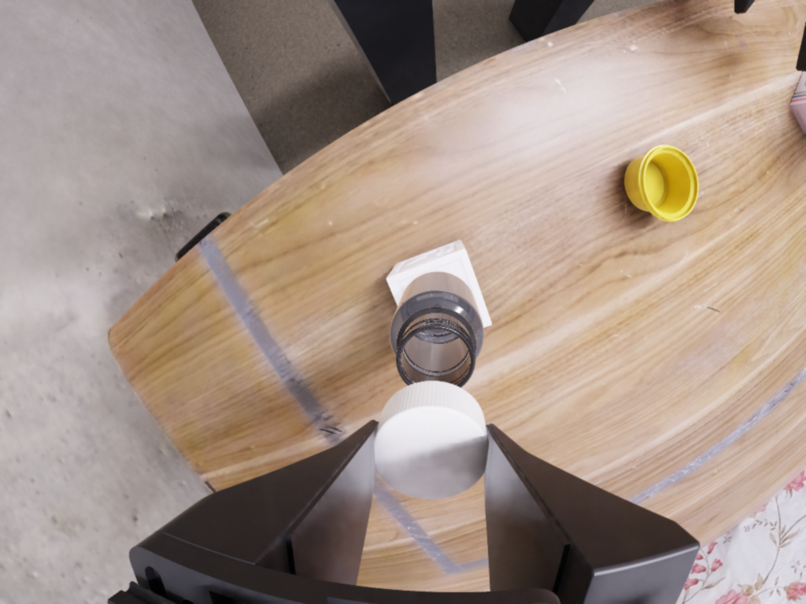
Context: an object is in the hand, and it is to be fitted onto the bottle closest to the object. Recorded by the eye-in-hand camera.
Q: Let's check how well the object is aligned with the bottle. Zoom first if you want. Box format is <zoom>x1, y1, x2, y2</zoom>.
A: <zoom>360, 280, 580, 500</zoom>
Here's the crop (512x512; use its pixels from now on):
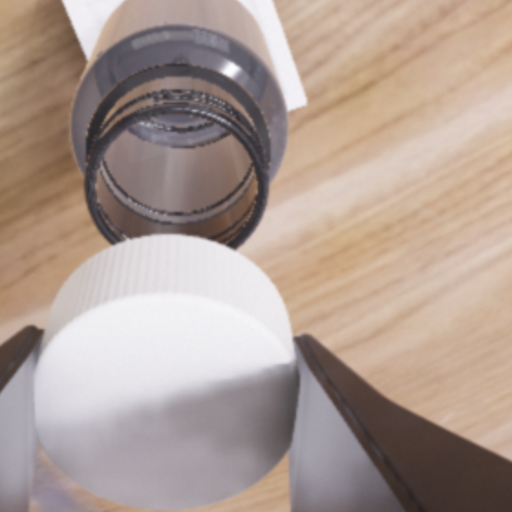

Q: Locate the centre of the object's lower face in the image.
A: [168, 343]

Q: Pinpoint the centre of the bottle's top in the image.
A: [176, 192]

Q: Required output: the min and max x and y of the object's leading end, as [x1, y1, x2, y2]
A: [47, 234, 289, 437]

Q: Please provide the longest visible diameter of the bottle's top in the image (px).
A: 186 px

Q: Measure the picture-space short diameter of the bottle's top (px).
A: 167 px

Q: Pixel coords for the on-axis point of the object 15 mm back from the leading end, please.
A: [165, 399]

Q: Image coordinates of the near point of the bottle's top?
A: [180, 103]

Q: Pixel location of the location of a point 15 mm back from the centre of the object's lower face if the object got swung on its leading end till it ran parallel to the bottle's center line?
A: [164, 406]

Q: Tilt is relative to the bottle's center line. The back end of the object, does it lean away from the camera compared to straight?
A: No

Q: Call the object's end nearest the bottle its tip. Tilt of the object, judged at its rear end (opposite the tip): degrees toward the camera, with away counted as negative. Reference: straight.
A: 4.4°

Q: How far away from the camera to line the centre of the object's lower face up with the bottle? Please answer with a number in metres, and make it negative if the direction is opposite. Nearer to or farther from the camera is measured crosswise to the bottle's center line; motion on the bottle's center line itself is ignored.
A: -0.0117
